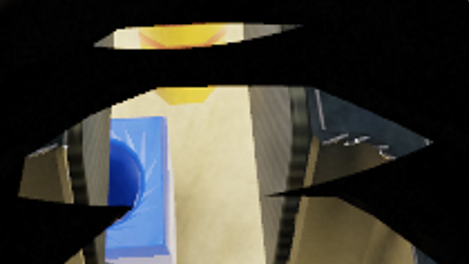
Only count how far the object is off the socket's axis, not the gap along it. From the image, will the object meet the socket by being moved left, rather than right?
Yes

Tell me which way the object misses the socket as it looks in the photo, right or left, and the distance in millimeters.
Right, 16.4 millimeters

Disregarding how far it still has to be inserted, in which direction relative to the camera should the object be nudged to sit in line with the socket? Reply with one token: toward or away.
toward

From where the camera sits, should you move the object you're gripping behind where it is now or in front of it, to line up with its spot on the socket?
In front
